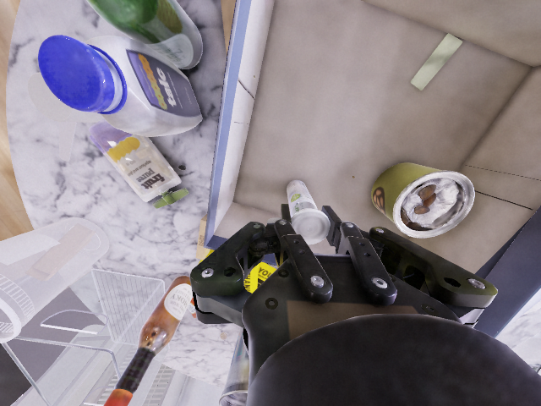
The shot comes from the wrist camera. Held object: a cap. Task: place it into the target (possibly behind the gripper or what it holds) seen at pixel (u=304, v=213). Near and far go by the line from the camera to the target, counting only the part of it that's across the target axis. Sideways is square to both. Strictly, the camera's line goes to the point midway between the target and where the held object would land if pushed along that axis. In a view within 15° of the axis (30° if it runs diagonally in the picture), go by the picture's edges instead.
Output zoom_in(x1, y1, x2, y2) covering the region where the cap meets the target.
zoom_in(260, 170, 360, 270)
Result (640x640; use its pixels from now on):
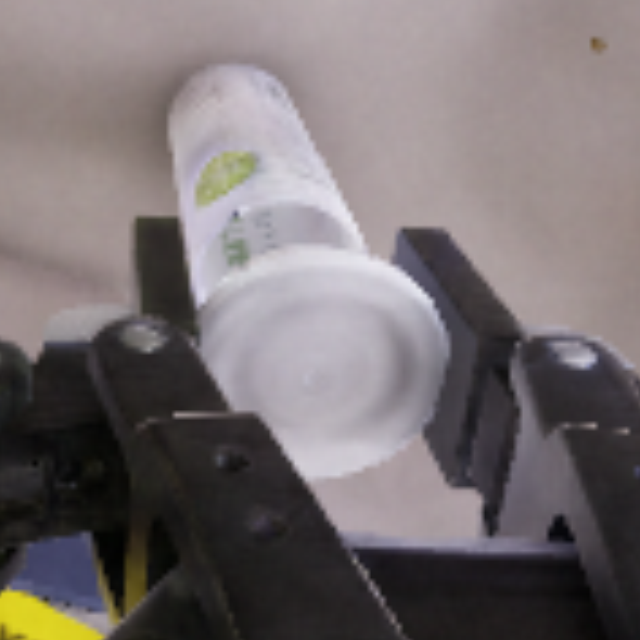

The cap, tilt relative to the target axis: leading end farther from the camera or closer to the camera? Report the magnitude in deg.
closer, 4°

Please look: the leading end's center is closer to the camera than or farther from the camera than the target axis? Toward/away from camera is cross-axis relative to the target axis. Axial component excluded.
closer

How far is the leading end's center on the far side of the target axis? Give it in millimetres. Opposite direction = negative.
-9
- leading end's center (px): (300, 331)
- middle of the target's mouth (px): (281, 277)
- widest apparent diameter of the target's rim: 167 px
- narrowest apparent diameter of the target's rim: 144 px
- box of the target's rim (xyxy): [199, 202, 363, 348]
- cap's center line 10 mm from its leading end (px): (313, 374)
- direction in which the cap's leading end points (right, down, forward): [0.02, -0.46, 0.89]
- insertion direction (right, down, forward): [0.03, -0.39, 0.92]
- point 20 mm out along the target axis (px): (300, 336)
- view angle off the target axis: 28°
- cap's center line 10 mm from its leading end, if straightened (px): (312, 369)
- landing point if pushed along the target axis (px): (266, 229)
